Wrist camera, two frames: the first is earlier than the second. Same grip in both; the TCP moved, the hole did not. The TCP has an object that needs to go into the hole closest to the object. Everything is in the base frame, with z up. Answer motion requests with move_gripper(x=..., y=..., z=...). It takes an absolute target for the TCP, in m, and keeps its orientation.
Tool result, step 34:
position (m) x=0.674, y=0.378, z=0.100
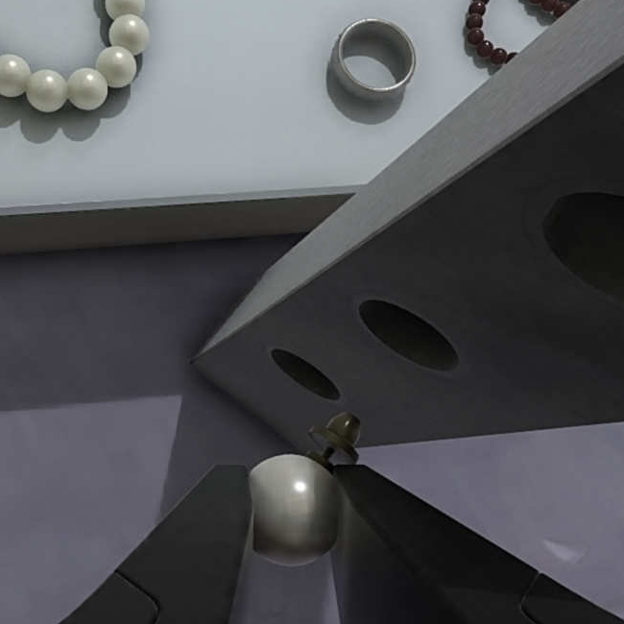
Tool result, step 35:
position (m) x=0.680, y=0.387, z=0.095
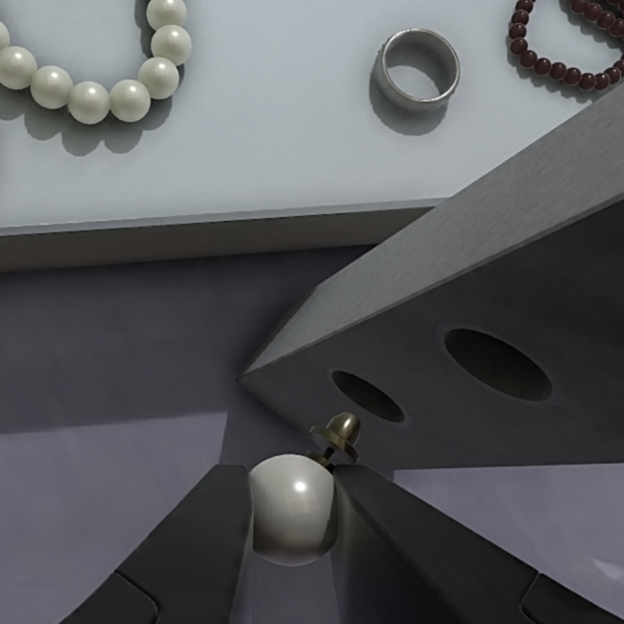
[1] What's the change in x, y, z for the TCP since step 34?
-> x=0.006, y=0.009, z=-0.005
